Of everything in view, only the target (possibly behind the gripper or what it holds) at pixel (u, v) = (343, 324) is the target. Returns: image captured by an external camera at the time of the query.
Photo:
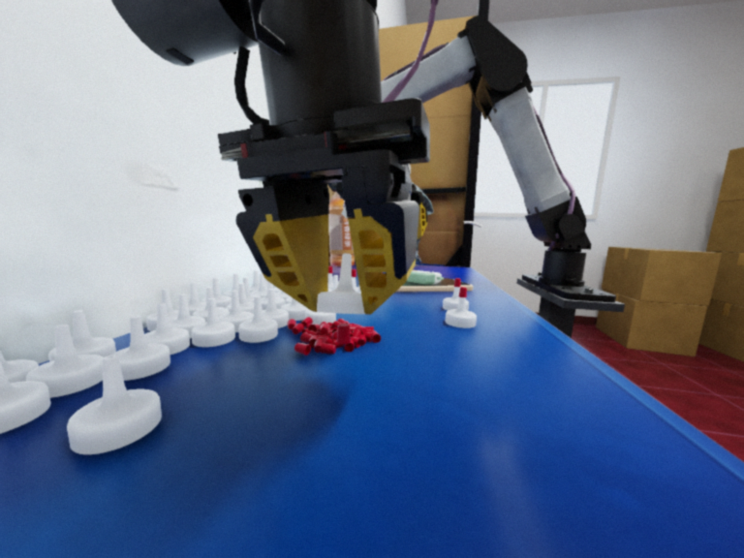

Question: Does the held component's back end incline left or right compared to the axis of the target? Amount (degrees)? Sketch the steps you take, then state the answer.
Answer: Leading end at [343, 312]
30 mm back along its center line: [346, 263]
If it were straight, that would be at [344, 263]
The difference has a component of 1.9 px right
At about 1.67 px/mm, that's 1.9 / 1.67 = 1.1 mm
Its back end leans asin(1.1 / 30) = 2° that way, so its leading end points left
Answer: 2° right
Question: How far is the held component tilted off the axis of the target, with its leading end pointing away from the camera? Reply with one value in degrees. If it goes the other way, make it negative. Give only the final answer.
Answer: -15
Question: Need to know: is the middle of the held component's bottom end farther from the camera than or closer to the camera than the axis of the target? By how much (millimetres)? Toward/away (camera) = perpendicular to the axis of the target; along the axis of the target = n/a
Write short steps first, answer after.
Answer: Leading end at [343, 312], target at [343, 324]
Gap along the axis ≈ 7.1 mm
Pushed straight on, it lands at [343, 323]
Its miss has a component of 1.1 px farther from the camera
Scale that way ≈ 0.55 px/mm
Offset = 1.1 / 0.55 = 2.0 mm
Answer: 2.0 mm farther
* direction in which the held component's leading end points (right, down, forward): [-0.05, 0.99, -0.09]
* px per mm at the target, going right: 1.7
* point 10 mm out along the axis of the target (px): [344, 308]
